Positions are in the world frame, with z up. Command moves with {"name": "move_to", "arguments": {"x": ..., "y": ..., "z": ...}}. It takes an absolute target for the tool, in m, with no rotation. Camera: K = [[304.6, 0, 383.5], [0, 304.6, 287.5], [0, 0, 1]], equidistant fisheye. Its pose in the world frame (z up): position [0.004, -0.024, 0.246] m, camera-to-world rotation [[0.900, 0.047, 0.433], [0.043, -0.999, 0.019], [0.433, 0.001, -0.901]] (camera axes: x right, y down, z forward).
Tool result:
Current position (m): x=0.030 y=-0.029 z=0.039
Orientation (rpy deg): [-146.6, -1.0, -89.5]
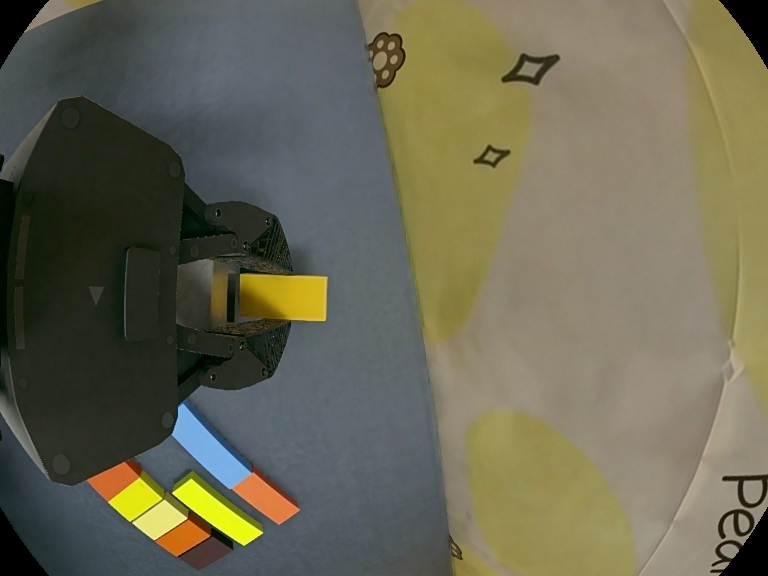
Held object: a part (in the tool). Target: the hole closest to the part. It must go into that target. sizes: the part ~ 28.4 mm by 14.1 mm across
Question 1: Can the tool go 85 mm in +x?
{"name": "move_to", "arguments": {"x": 0.115, "y": -0.029, "z": 0.039}}
